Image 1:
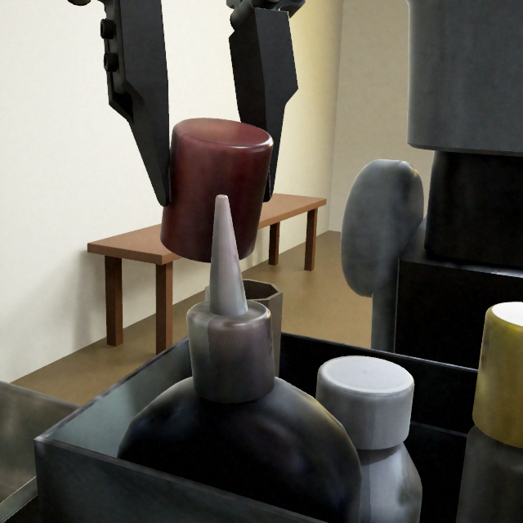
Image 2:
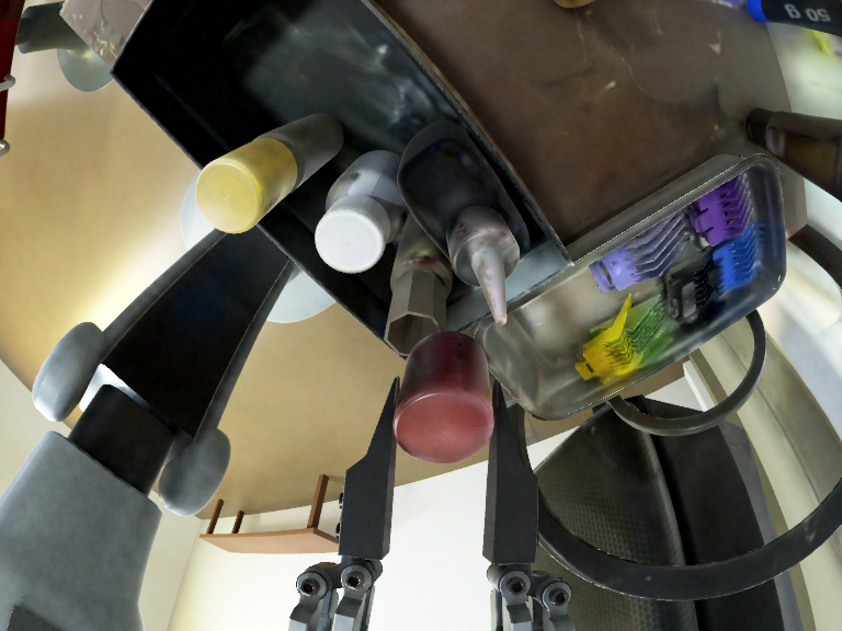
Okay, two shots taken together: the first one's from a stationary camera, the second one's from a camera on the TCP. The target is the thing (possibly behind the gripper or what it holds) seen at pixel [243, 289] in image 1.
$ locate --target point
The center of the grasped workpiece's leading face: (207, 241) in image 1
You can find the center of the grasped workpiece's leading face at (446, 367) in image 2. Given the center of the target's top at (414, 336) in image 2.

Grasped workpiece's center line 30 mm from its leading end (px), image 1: (218, 152)
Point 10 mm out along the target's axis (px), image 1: (244, 261)
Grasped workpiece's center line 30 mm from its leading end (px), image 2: (446, 417)
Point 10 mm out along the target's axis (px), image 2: (412, 352)
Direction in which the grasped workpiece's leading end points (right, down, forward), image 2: [0.06, -0.41, 0.91]
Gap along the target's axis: 18 mm
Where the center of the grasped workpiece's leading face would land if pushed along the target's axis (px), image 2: (447, 336)
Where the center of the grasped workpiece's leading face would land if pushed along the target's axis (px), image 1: (206, 293)
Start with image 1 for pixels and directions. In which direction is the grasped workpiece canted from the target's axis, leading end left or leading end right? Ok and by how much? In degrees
Left, 6°
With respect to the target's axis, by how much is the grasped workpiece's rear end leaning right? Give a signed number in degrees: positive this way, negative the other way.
+6
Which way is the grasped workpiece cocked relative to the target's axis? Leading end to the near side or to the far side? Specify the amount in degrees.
Far side, 12°
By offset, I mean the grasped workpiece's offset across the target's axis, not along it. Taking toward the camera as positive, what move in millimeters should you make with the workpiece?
-6 mm
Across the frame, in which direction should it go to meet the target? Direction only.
right
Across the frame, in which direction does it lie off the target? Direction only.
left
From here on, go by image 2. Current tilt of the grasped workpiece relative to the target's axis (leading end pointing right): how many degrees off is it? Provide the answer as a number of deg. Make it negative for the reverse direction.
+1
